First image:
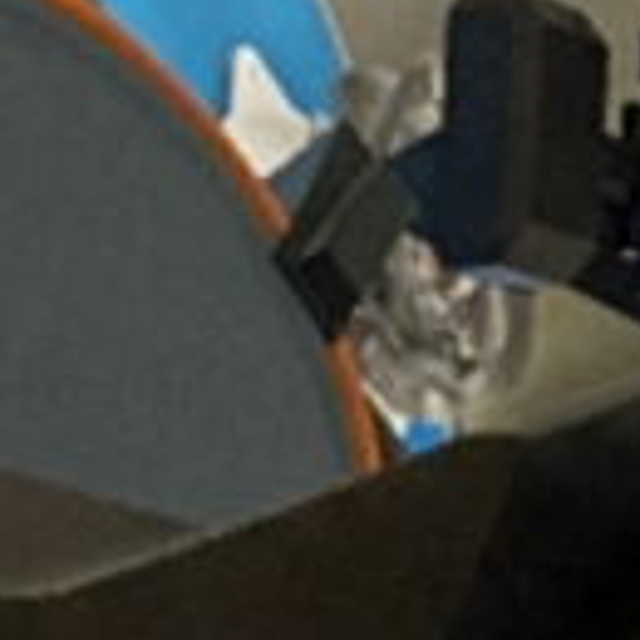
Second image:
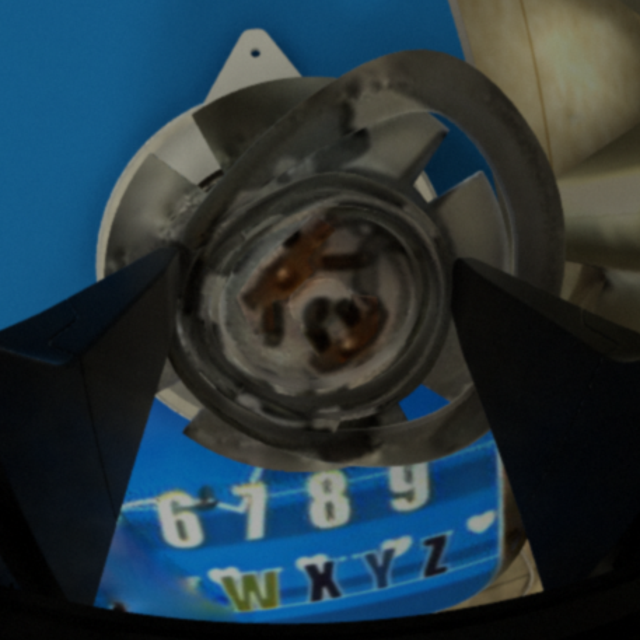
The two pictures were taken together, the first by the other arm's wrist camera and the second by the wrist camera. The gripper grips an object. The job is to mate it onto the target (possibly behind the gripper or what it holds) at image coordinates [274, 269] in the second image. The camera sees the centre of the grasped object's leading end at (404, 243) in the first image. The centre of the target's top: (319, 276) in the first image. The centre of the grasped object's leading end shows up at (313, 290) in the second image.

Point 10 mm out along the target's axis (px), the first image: (343, 259)
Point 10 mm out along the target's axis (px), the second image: (275, 271)
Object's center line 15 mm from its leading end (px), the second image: (320, 307)
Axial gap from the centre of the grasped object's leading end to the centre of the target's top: 27.8 mm
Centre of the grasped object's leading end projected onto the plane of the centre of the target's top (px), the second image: (304, 279)
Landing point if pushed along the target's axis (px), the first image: (338, 288)
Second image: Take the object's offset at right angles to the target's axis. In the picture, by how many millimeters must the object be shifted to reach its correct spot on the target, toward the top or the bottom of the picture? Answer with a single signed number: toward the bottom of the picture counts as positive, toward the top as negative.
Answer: -3.0 mm
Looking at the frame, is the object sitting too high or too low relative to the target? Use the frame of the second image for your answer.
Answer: Too low
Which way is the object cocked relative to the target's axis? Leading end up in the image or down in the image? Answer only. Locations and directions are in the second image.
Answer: Up
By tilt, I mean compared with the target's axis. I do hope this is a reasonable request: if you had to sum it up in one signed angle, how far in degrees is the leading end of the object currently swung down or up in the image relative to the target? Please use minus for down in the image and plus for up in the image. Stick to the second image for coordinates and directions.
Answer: +7°
